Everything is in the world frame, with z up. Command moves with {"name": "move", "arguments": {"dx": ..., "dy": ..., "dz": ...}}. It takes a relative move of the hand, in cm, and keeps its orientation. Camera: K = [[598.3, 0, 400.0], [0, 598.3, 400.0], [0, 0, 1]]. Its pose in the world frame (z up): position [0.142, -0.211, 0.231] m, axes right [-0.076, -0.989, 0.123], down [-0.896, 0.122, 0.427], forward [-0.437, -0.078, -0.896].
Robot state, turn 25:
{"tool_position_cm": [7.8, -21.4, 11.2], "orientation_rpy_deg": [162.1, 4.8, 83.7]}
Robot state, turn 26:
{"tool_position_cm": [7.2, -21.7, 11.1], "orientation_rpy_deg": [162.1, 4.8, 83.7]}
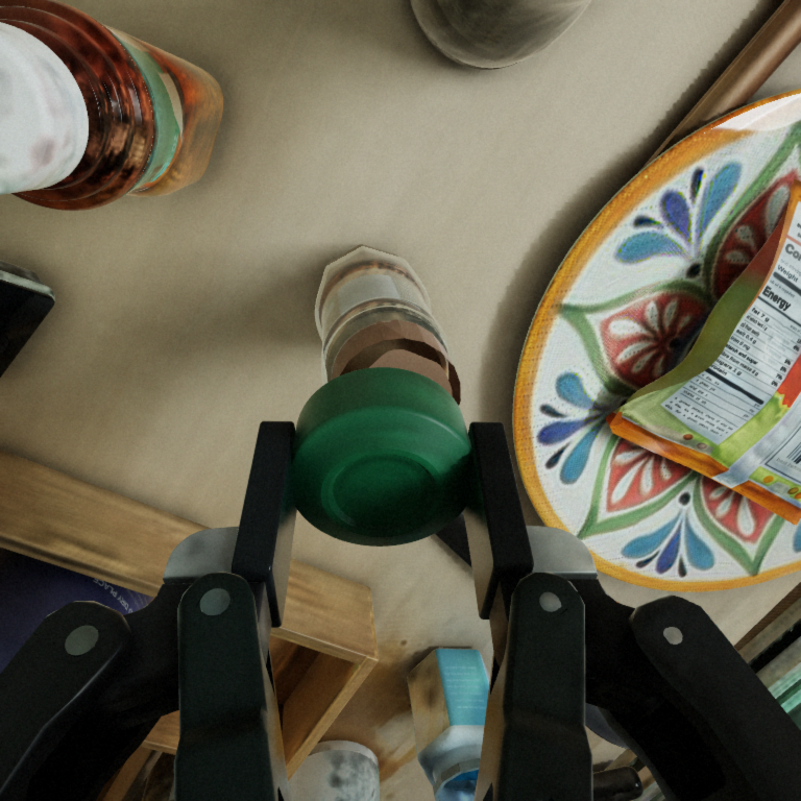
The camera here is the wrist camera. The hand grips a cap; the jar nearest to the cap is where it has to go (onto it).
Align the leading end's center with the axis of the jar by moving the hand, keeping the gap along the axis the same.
{"name": "move", "arguments": {"dx": -0.2, "dy": -0.7, "dz": 0.0}}

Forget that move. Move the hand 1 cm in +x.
{"name": "move", "arguments": {"dx": 1.0, "dy": 0.0, "dz": 0.0}}

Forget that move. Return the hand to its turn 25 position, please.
{"name": "move", "arguments": {"dx": 0.6, "dy": 0.3, "dz": 0.1}}
